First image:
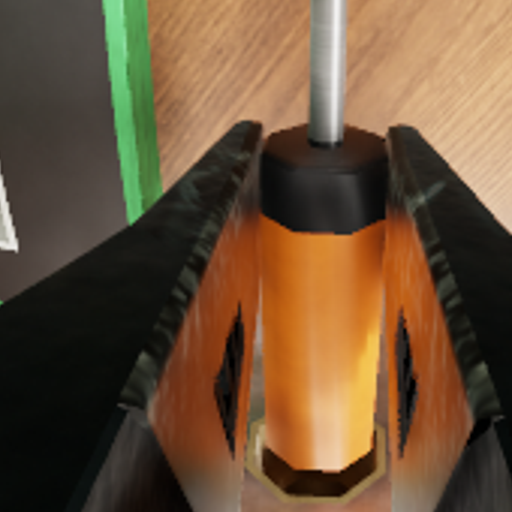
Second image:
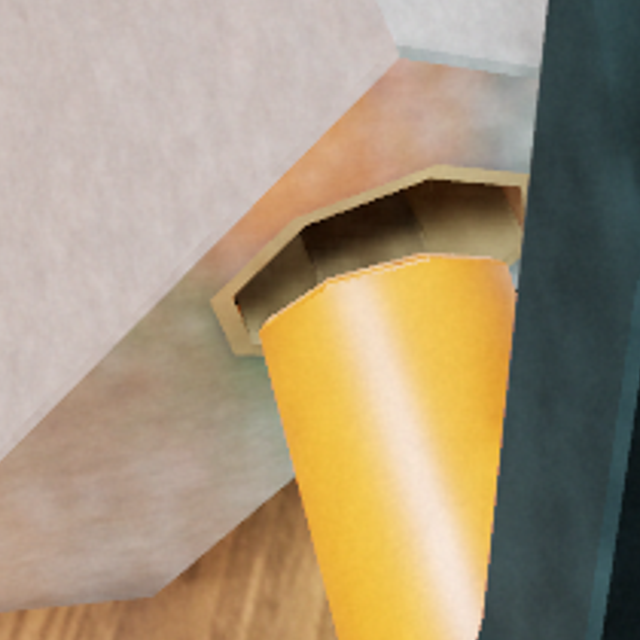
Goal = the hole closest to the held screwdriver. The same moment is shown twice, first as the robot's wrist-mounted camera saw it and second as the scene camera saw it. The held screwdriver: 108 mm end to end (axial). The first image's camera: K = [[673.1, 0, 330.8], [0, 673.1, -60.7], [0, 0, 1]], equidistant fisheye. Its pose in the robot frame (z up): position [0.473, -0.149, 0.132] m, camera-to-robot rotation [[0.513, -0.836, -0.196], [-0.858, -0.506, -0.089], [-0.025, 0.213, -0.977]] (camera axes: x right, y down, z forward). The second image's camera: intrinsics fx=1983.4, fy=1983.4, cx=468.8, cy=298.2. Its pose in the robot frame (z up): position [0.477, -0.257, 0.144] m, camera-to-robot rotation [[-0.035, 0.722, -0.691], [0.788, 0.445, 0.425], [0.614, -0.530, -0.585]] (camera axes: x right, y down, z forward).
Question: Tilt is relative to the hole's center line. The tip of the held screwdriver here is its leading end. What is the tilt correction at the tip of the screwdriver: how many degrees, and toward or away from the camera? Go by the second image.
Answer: 5° away from the camera
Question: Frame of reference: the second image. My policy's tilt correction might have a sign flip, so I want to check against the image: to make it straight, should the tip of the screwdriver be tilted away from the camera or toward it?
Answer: The tip should be tilted away from the camera.
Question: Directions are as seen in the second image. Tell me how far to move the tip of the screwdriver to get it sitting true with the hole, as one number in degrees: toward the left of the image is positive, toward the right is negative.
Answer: 6°
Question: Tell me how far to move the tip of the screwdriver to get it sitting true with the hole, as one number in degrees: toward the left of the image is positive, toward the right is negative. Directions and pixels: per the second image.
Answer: 6°
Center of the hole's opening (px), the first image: (316, 448)
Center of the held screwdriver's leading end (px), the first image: (319, 438)
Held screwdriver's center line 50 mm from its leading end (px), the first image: (324, 204)
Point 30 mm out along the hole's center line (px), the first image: (316, 344)
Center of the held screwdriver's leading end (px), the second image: (383, 301)
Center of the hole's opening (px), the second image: (384, 267)
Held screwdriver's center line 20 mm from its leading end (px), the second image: (458, 567)
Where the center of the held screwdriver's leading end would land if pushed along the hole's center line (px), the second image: (372, 273)
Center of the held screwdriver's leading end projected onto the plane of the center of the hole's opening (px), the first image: (319, 445)
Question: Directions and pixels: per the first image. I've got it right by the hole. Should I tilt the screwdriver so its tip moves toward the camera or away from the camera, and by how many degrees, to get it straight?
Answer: Tip away from the camera, 8°
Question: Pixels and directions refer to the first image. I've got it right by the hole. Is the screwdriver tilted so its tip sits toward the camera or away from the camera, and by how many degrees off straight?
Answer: Tip toward the camera, 8°
